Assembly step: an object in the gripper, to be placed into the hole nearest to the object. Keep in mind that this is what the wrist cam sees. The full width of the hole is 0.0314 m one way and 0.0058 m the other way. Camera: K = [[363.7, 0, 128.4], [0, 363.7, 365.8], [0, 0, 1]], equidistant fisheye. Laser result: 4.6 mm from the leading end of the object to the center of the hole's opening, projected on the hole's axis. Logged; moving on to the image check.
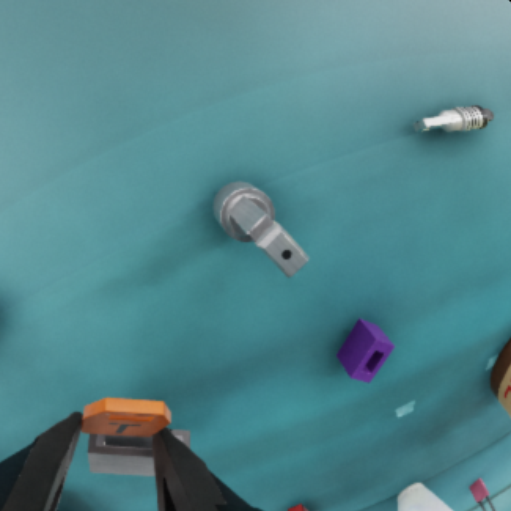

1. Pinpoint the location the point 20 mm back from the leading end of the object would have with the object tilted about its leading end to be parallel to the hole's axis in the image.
(118, 414)
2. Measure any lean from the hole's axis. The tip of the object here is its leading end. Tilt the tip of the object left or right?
Right
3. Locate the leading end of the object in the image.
(116, 430)
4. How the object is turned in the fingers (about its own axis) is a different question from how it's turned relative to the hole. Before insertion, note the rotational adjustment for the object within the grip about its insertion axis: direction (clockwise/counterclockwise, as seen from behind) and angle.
Clockwise, 6°
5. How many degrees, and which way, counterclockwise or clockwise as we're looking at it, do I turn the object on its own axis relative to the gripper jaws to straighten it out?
6 degrees clockwise
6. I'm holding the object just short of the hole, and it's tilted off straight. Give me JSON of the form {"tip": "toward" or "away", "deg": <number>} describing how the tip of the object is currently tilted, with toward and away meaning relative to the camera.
{"tip": "away", "deg": 7}
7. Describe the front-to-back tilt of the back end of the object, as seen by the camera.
Leaning toward the camera
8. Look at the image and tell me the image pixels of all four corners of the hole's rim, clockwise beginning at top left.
(105, 432), (175, 436), (175, 449), (104, 445)
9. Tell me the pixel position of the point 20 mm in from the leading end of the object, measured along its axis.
(122, 422)
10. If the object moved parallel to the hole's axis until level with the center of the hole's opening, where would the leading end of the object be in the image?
(115, 433)
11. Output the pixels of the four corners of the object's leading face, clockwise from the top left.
(81, 422), (150, 427), (150, 437), (81, 433)
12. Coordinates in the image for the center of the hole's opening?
(140, 441)
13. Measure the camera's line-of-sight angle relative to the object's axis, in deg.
11
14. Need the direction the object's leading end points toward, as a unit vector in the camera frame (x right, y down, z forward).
[-0.15, 0.32, 0.93]
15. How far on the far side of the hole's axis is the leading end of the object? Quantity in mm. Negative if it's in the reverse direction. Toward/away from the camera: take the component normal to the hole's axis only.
+0.7
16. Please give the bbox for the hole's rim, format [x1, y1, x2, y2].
[104, 432, 175, 449]
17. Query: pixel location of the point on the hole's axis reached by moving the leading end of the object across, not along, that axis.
(141, 438)
